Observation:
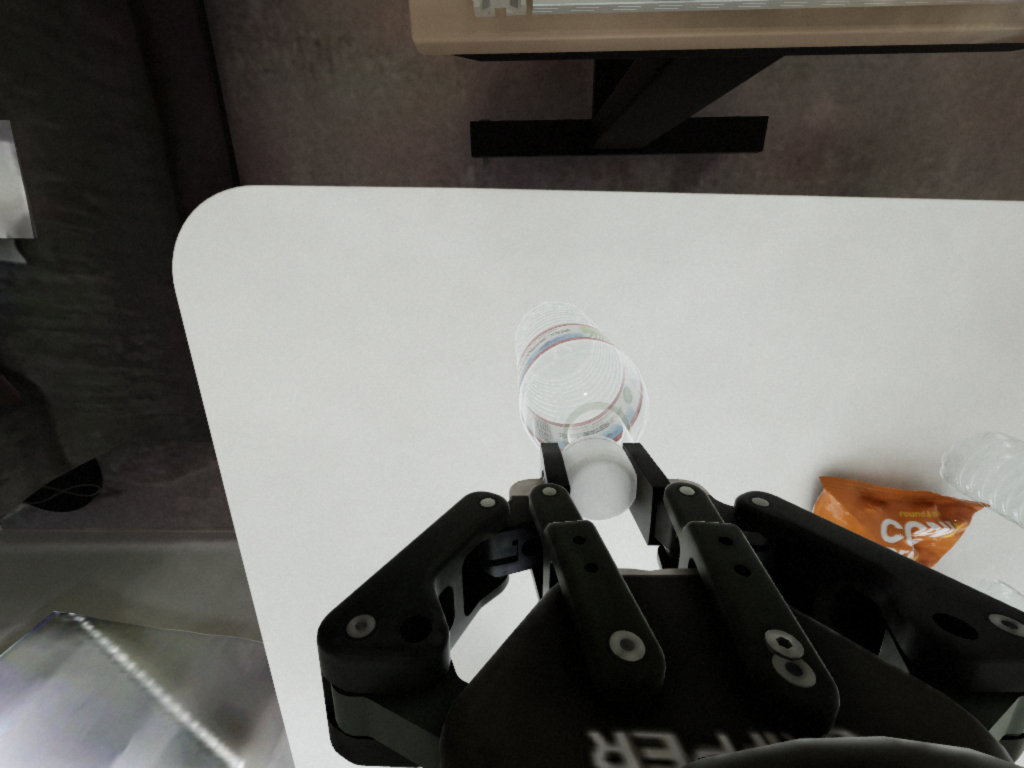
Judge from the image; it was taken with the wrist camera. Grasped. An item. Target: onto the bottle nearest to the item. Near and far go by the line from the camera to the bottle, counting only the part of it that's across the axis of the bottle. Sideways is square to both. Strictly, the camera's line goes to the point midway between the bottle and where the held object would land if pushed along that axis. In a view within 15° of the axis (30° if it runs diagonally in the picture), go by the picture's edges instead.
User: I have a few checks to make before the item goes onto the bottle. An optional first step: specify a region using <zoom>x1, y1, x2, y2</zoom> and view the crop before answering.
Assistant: <zoom>520, 370, 680, 530</zoom>
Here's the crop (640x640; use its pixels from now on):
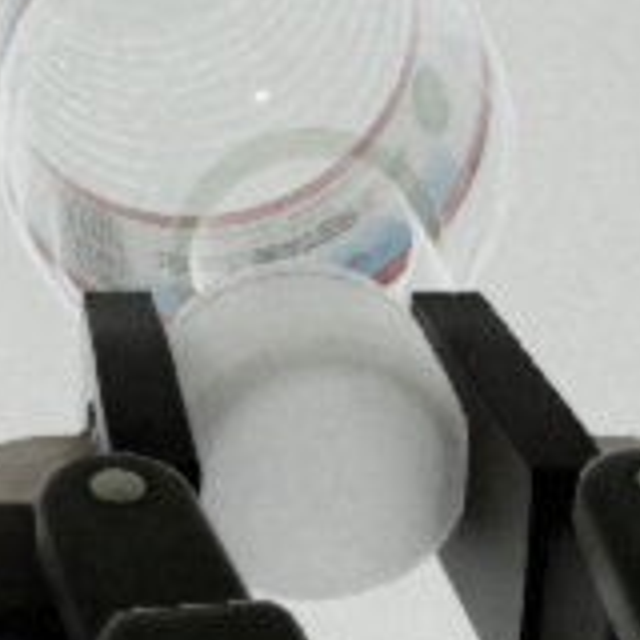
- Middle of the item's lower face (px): (287, 395)
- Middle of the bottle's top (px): (307, 261)
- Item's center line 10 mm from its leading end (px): (307, 448)
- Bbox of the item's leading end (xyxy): [141, 261, 434, 523]
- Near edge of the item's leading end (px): (236, 270)
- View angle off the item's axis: 30°
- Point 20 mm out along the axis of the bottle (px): (349, 356)
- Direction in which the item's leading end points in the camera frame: [0.00, -0.29, 0.96]
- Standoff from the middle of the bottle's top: 18.6 mm
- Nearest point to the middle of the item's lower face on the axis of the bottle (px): (346, 348)
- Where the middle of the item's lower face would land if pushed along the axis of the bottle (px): (254, 304)

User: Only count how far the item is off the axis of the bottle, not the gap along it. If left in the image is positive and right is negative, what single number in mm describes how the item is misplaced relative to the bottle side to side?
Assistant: +6.9 mm

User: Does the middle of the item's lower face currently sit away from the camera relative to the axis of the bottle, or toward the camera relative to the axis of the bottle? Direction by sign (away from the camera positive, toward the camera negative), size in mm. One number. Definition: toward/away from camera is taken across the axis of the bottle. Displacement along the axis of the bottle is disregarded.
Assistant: 2.6

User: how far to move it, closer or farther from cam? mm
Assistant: closer, 2.6 mm
